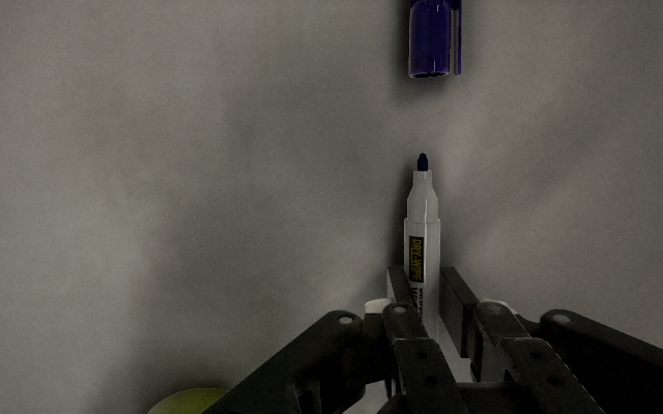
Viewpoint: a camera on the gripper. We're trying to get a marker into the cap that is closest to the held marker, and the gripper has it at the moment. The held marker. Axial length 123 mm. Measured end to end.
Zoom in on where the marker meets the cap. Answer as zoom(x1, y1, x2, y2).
zoom(280, 10, 510, 240)
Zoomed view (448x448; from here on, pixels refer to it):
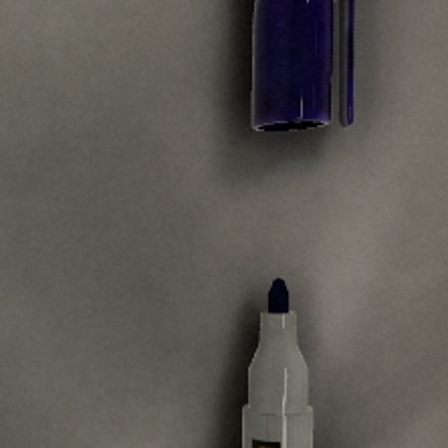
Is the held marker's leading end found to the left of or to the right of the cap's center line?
Left
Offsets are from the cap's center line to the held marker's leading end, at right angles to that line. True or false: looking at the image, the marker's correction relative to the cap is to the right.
True
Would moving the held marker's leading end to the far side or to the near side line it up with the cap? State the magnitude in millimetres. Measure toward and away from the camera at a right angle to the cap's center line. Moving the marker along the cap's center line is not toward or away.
Can't tell exactly from this view: somewhere between 8 mm to the near side and 5 mm to the far side. I'd look again from closer, or from another side.
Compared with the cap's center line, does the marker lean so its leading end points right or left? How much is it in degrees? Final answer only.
Left, 1°
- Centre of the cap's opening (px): (290, 125)
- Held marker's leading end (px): (278, 277)
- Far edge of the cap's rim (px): (290, 130)
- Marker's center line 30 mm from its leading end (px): (277, 414)
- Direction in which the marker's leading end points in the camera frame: [-0.04, -0.98, -0.19]
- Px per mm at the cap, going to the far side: 0.7
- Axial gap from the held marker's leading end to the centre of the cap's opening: 31 mm
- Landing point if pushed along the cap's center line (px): (281, 126)
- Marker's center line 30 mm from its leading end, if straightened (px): (276, 414)
